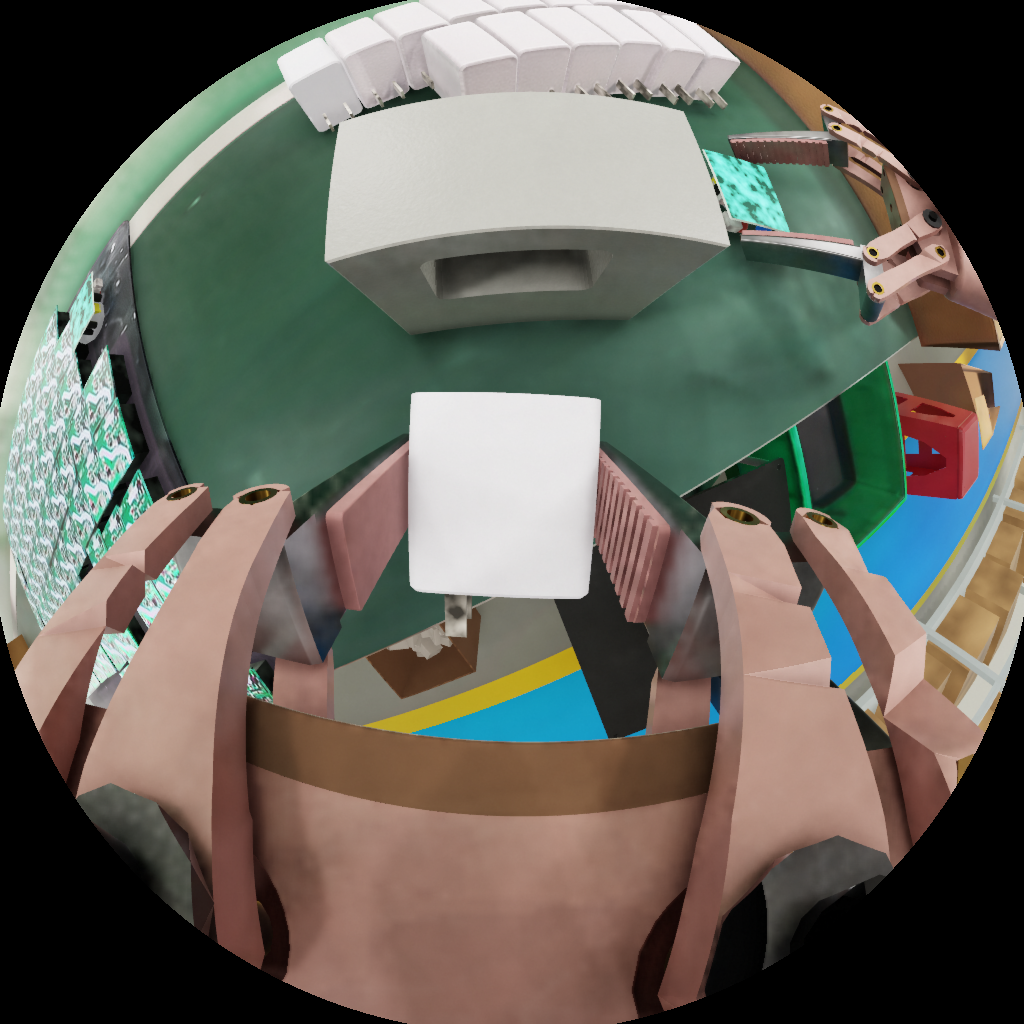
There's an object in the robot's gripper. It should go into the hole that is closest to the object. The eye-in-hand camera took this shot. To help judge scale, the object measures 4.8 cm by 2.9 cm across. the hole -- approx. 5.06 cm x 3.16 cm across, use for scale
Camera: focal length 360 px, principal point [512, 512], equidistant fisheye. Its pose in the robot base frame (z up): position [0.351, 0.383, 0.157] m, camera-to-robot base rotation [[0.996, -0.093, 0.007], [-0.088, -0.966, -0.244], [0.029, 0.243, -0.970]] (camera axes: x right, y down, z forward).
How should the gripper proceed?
Swing the object's tail end 7° right and 6° away from the camera, pivoting on its leading end. Shift the object 6.2 mm right. Then push it straight in.
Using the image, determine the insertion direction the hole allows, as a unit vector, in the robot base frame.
[0.00, 1.00, 0.00]
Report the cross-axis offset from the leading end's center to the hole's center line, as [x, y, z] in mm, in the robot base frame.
[6.2, 0.0, -0.4]
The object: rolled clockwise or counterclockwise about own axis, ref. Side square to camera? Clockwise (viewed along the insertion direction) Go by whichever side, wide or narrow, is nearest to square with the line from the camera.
Counterclockwise
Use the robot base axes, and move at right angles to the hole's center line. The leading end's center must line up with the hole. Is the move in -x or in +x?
+x
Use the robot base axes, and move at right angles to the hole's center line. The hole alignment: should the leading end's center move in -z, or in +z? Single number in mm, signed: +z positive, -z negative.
-0.4
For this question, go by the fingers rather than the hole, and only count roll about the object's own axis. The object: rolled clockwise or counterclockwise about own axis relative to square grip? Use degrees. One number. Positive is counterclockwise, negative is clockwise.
1
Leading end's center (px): [506, 402]
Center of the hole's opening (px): [516, 274]
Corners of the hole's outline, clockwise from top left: [416, 262], [617, 251], [590, 290], [438, 300]
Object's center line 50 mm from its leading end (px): [500, 576]
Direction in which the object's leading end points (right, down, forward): [0.04, -0.99, -0.15]
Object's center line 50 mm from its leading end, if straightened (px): [521, 570]
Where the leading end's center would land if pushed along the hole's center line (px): [494, 275]
